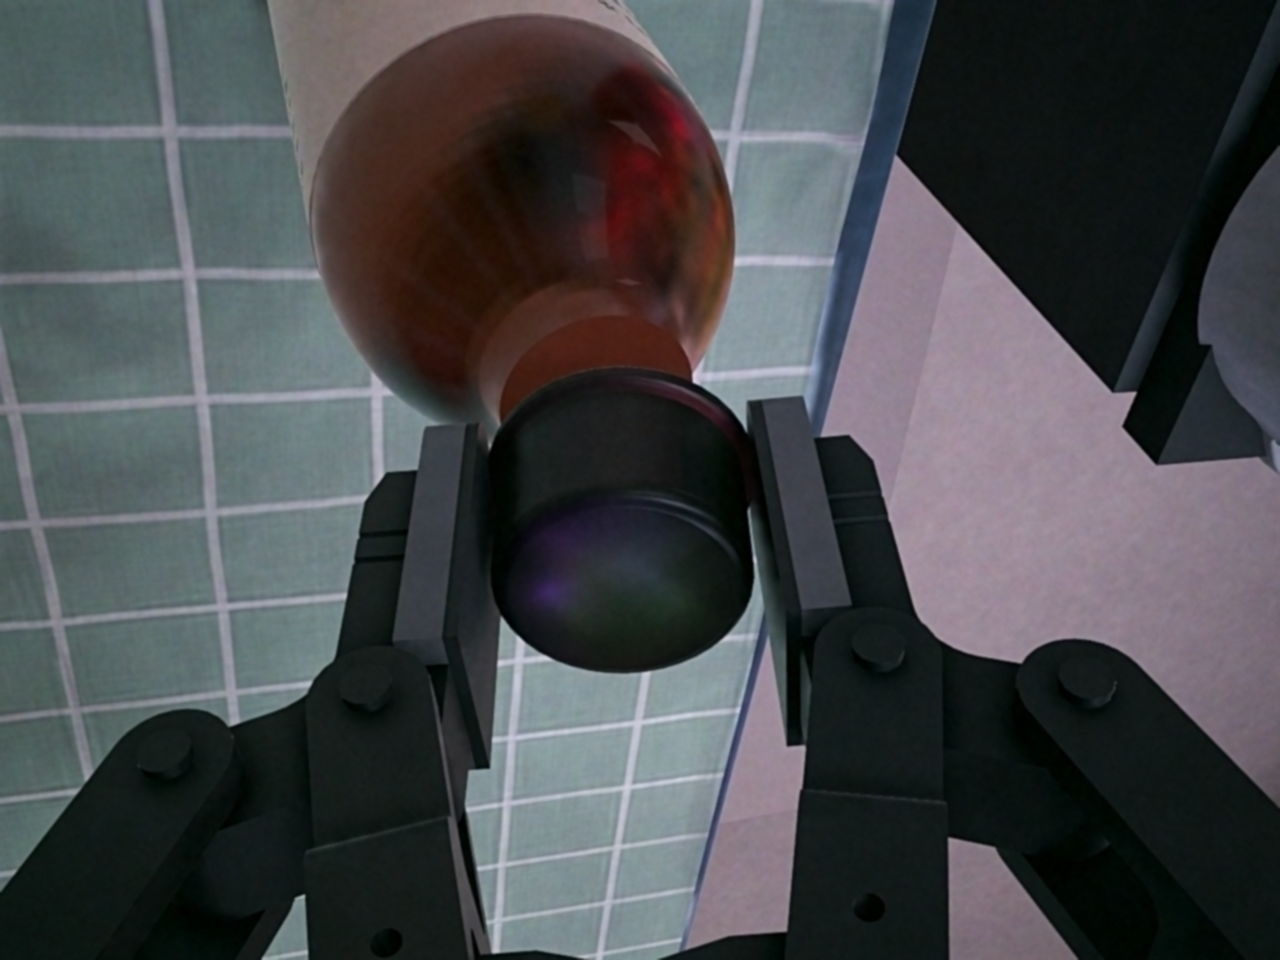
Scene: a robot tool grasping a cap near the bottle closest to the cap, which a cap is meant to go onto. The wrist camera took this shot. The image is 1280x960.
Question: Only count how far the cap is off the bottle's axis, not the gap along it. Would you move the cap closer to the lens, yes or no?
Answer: Yes
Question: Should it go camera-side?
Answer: Yes.
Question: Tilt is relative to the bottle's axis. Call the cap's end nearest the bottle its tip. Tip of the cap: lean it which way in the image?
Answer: Left
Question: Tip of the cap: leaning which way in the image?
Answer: Right
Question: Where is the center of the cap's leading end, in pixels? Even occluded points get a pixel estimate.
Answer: (621, 473)
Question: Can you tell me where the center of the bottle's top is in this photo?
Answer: (597, 400)
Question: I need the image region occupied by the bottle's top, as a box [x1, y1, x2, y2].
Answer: [498, 315, 693, 478]
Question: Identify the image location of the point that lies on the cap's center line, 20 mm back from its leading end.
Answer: (622, 586)
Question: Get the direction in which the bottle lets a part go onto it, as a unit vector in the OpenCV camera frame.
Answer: [-0.27, -0.63, 0.73]
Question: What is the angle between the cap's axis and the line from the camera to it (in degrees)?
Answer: 41°
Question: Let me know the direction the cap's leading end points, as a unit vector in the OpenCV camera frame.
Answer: [-0.02, -0.66, 0.76]
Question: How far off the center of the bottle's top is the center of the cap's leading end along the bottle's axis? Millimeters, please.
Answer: 12.5 mm
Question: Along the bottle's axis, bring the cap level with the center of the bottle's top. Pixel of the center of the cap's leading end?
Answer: (597, 414)
